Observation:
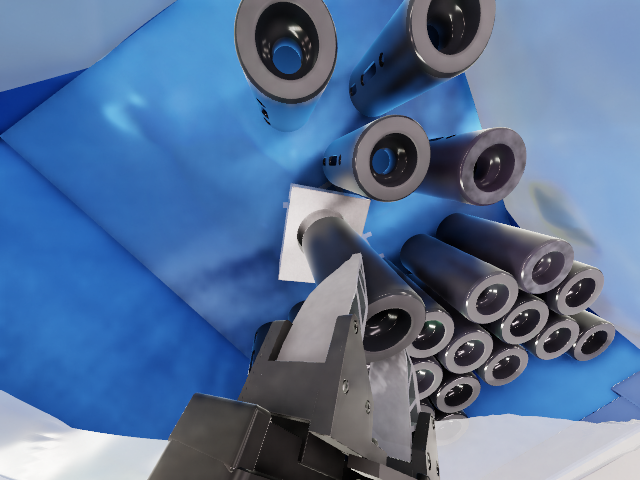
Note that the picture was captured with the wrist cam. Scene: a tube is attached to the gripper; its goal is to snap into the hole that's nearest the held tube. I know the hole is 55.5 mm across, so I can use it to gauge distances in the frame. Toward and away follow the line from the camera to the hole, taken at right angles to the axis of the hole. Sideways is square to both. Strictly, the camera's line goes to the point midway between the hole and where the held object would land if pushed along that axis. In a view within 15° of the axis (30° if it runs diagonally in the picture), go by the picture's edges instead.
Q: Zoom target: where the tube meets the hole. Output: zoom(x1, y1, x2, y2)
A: zoom(250, 150, 460, 360)
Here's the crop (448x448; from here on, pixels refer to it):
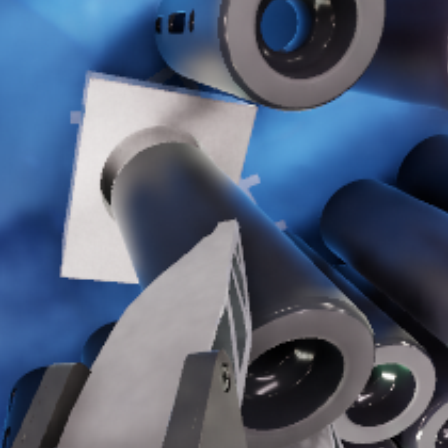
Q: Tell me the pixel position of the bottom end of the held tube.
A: [166, 194]
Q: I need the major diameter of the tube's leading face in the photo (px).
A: 113 px
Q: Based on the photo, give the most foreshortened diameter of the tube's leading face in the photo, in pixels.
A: 97 px
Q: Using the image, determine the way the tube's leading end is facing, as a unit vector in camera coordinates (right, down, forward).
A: [-0.24, -0.43, 0.87]
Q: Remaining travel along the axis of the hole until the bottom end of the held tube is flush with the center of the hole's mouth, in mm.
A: Hard to tell from this far: probably 4 to 28 mm. A closer look would help.
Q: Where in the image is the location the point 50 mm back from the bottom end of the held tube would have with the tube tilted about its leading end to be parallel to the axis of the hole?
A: [193, 239]
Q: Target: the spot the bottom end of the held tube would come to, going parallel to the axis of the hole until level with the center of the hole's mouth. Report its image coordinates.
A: [163, 189]
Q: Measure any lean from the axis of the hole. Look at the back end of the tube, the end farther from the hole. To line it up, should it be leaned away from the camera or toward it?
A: Toward it
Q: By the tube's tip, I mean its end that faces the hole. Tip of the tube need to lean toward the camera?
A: No
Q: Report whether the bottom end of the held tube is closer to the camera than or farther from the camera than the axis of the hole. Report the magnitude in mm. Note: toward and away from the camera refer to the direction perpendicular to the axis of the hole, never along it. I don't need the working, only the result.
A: farther, 3.3 mm
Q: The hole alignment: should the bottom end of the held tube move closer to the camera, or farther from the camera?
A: closer
